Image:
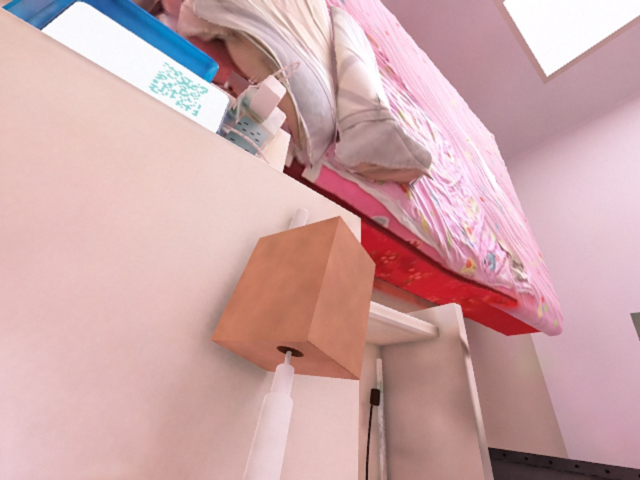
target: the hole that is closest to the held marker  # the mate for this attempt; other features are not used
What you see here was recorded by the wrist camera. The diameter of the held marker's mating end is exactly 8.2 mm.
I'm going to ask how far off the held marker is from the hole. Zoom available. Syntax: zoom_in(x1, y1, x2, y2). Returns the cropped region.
zoom_in(210, 330, 350, 470)
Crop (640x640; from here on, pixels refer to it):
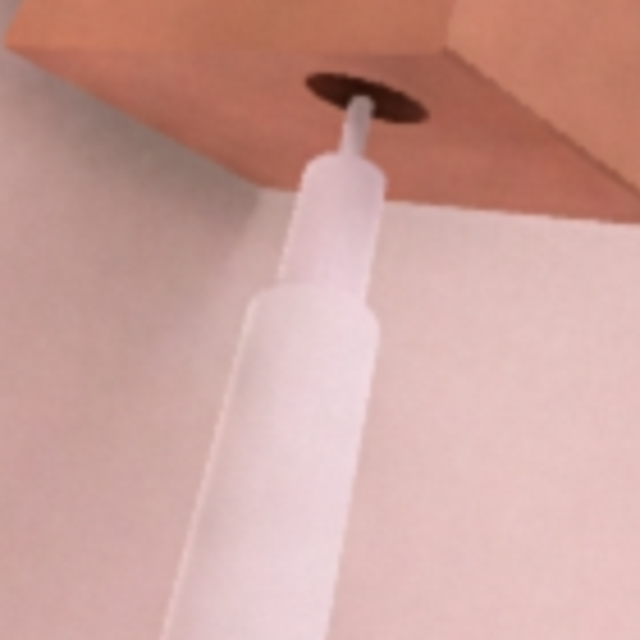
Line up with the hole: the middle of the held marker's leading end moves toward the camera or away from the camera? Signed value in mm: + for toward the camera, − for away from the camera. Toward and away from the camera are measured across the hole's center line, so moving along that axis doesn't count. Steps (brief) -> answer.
Leading end at (363, 97), hole at (367, 99)
Gap along the axis ≈ 1.3 mm
Pushed straight in, it lands at (368, 80)
Its miss has a component of 18.7 px toward the camera
Scale that way ≈ 3.82 px/mm
Offset = 18.7 / 3.82 = 4.9 mm
So: -4.9
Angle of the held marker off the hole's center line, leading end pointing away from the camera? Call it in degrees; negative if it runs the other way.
20
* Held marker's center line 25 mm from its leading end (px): (276, 491)
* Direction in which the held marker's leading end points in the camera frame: [0.10, -0.53, 0.84]
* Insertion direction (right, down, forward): [0.23, -0.76, 0.61]
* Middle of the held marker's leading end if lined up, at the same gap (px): (362, 116)
